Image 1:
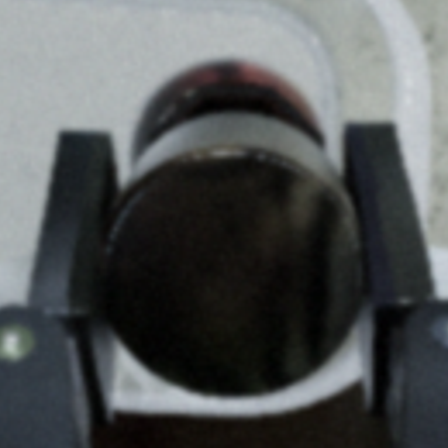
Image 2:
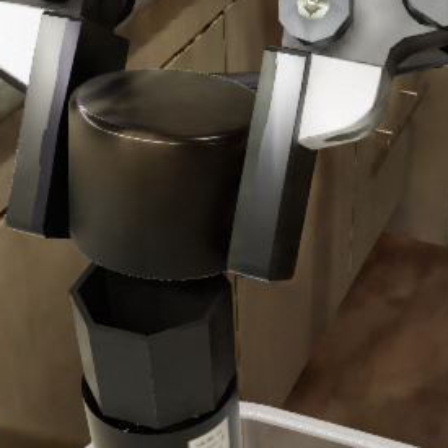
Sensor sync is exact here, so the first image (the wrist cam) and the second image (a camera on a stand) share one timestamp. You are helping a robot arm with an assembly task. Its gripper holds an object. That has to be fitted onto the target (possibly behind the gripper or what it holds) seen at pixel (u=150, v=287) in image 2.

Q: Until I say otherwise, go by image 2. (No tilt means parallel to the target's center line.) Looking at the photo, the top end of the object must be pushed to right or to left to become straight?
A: left
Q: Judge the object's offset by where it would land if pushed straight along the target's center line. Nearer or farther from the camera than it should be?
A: farther
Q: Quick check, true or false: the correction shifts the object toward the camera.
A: True
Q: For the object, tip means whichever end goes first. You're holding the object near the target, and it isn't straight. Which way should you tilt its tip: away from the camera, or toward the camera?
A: away
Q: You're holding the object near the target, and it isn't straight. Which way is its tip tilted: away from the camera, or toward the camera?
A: toward
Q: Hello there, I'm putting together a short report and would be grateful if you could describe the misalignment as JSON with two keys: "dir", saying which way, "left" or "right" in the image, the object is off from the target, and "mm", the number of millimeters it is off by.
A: {"dir": "right", "mm": 4.0}
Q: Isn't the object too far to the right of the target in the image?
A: Yes
